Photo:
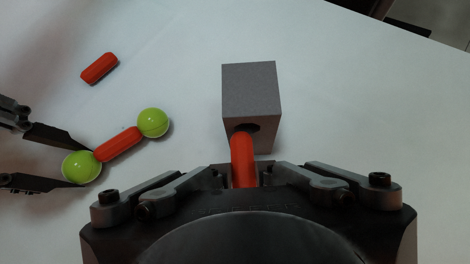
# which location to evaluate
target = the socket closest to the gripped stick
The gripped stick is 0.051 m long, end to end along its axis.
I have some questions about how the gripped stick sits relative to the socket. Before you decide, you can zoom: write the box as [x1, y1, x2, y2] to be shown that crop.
[180, 100, 290, 210]
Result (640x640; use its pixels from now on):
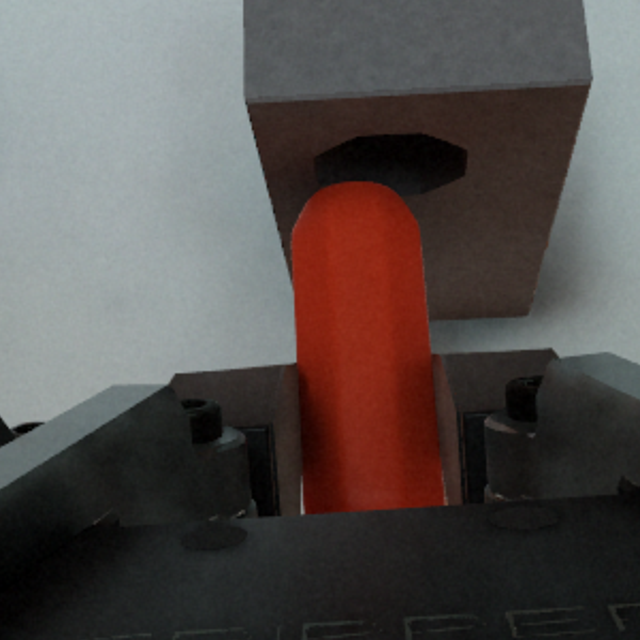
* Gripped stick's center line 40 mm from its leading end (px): [372, 481]
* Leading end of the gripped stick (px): [353, 199]

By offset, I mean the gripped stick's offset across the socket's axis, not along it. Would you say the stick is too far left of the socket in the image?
Yes

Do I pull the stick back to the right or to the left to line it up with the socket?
right

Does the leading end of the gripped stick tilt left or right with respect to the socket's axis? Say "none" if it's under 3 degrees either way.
none

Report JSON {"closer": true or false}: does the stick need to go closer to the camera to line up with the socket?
{"closer": true}

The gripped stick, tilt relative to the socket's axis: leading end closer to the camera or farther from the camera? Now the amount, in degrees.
Farther, 4 degrees
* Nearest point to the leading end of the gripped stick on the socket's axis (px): [391, 188]
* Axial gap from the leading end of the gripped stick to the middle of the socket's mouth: 3 mm
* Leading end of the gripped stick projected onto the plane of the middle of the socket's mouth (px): [352, 178]
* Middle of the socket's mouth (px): [390, 167]
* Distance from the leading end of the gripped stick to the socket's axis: 6 mm
